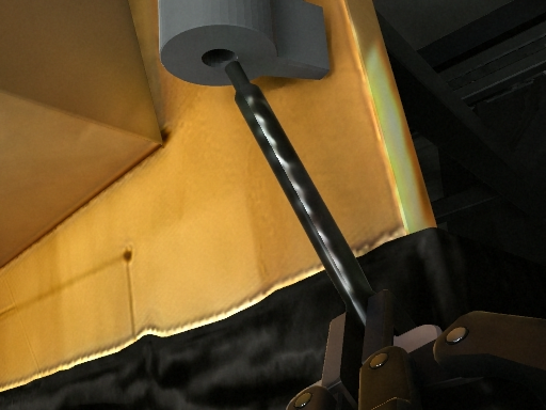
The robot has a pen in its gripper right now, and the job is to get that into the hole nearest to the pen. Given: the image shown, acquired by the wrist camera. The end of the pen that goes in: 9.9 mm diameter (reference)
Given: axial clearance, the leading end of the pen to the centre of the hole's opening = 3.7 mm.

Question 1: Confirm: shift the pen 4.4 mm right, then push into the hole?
Not yet. That move goes the wrong way. Swing the pen's tail end 21° left and 8° away from the camera, pivoting on its leading end. Move the pen 4.4 mm left. Then push it straight in.
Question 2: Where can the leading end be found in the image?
(232, 66)
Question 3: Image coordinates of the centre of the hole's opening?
(219, 58)
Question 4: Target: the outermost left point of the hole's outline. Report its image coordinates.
(201, 59)
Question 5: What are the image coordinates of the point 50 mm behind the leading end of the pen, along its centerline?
(294, 180)
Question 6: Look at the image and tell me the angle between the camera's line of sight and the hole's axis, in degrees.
59°
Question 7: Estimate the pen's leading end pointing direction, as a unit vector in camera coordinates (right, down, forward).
[-0.44, -0.83, 0.34]
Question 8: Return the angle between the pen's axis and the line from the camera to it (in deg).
56°
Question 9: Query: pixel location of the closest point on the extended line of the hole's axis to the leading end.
(220, 67)
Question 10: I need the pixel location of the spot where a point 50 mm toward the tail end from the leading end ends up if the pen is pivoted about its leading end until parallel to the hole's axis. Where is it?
(240, 200)
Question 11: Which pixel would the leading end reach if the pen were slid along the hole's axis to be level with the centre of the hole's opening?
(231, 57)
